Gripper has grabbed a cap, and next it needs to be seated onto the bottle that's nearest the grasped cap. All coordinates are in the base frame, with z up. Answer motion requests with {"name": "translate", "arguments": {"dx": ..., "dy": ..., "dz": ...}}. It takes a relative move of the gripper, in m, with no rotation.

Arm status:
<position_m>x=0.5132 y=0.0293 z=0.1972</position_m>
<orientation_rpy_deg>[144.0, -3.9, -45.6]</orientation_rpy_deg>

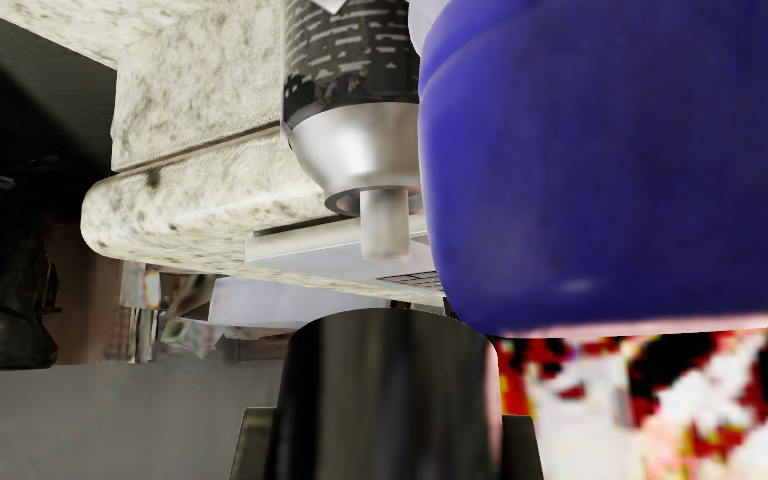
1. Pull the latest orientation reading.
[144.0, -3.9, -45.6]
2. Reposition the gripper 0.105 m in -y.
{"name": "translate", "arguments": {"dx": 0.0000, "dy": -0.1050, "dz": 0.0000}}
